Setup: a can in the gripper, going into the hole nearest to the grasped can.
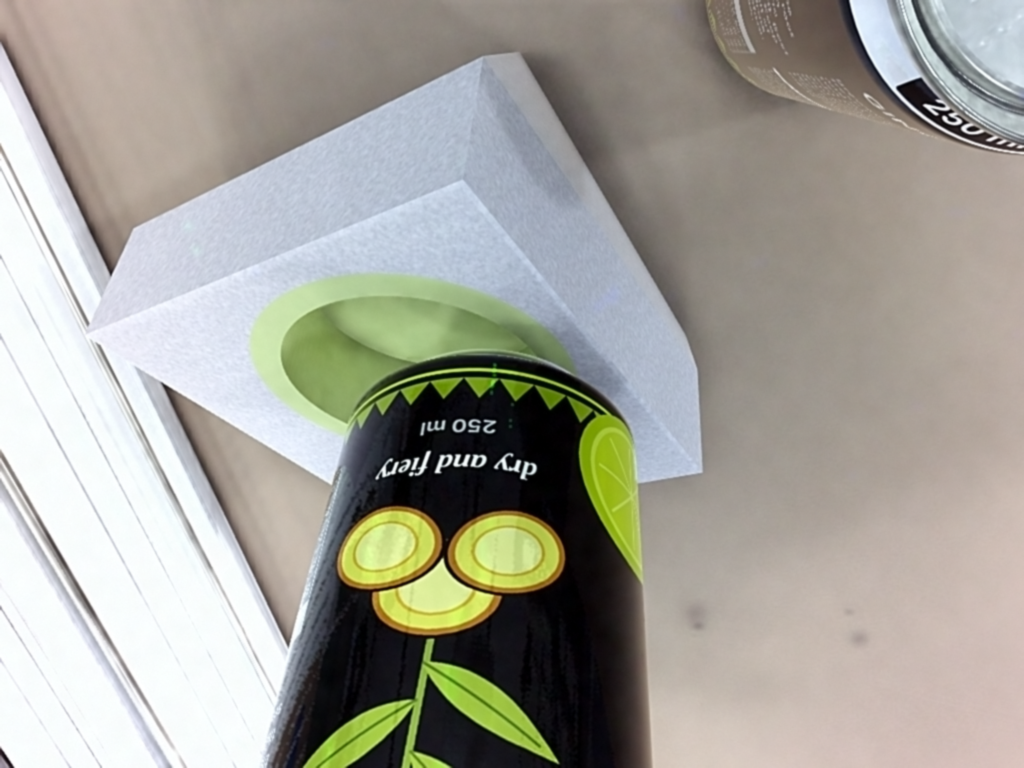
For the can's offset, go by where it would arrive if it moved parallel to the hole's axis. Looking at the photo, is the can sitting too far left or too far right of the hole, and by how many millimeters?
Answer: Too far right, 17.9 mm
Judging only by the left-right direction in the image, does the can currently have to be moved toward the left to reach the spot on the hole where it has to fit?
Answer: Yes
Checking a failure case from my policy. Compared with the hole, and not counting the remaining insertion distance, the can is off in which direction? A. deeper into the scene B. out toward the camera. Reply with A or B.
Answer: B
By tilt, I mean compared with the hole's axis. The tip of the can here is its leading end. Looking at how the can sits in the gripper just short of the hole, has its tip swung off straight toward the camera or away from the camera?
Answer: Its tip has swung 10° away from the camera.
